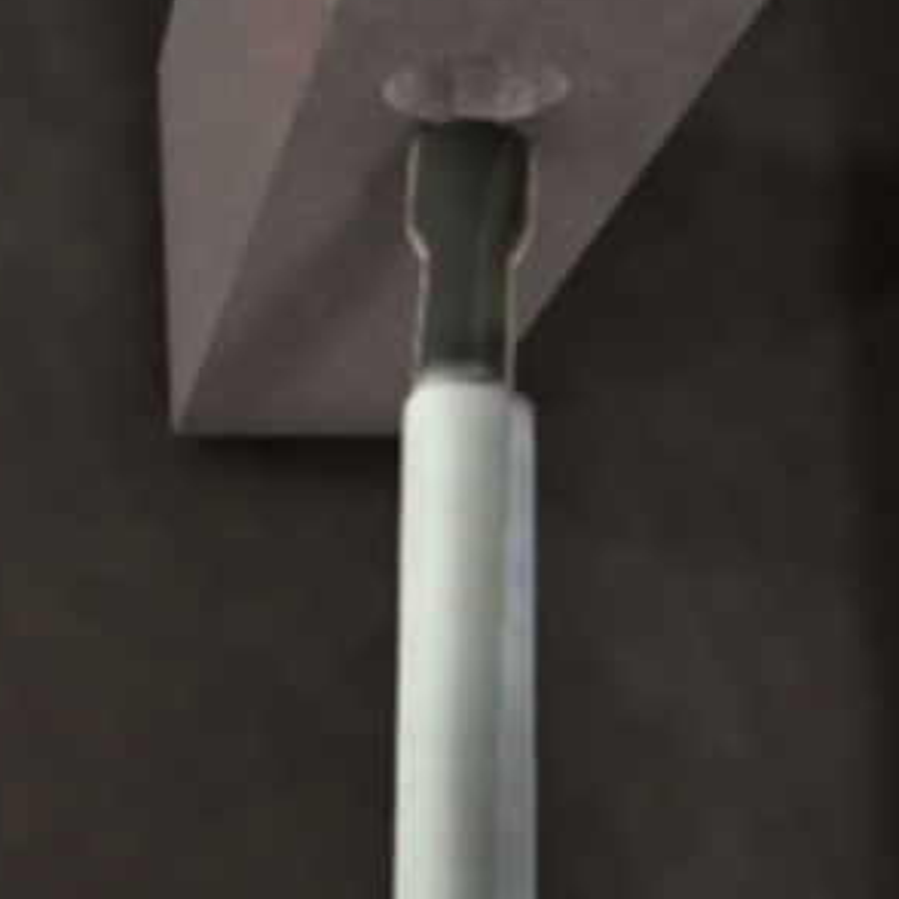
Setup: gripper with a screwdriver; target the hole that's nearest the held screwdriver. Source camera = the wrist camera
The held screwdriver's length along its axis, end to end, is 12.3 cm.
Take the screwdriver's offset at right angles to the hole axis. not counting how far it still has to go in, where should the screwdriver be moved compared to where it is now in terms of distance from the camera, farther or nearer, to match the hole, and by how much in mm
nearer, 4.4 mm
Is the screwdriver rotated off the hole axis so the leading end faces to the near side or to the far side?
far side
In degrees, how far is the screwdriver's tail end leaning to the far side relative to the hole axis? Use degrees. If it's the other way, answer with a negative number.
-12
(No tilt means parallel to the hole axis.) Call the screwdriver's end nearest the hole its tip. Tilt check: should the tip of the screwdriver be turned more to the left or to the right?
left
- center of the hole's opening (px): (475, 89)
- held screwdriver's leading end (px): (473, 142)
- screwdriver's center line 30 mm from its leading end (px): (468, 721)
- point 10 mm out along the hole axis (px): (487, 294)
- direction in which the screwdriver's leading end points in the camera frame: [0.00, -0.93, 0.36]
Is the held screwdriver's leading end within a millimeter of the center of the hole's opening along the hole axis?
yes
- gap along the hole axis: 1.0 mm
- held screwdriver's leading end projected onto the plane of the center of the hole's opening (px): (472, 124)
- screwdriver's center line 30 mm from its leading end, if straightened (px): (507, 754)
